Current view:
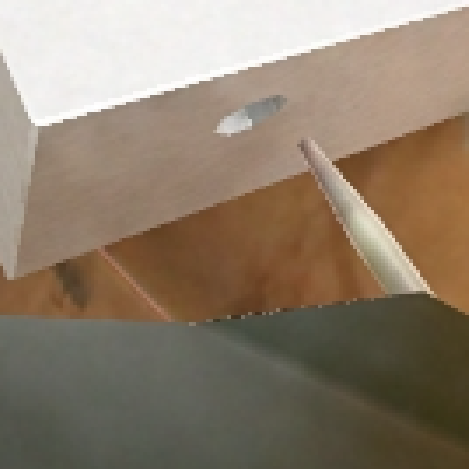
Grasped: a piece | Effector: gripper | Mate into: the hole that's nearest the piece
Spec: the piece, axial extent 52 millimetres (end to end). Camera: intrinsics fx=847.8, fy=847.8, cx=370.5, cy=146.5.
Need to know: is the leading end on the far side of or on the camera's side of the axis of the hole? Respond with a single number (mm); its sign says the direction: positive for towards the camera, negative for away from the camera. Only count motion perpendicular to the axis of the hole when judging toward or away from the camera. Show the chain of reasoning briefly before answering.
Leading end at (301, 138), hole at (252, 115)
Gap along the axis ≈ 4.3 mm
Pushed straight in, it lands at (287, 109)
Its miss has a component of 10.0 px away from the camera
Scale that way ≈ 2.26 px/mm
Offset = 10.0 / 2.26 = 4.4 mm
Answer: -4.4
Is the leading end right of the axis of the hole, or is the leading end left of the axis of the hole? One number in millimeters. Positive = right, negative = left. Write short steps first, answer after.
Leading end at (301, 138), hole at (252, 115)
Gap along the axis ≈ 4.3 mm
Pushed straight in, it lands at (287, 109)
Its miss has a component of 33.9 px right
Scale that way ≈ 7.97 px/mm
Offset = 33.9 / 7.97 = 4.3 mm
Answer: 4.3
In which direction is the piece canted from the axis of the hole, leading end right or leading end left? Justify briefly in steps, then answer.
Leading end at (301, 138)
20 mm back along its center line: (390, 265)
If it were straight, that would be at (372, 279)
The difference has a component of 22.2 px right
At about 8.22 px/mm, that's 22.2 / 8.22 = 2.7 mm
Its back end leans asin(2.7 / 20) = 8° that way, so its leading end points left
Answer: Left
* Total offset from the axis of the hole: 6.1 mm
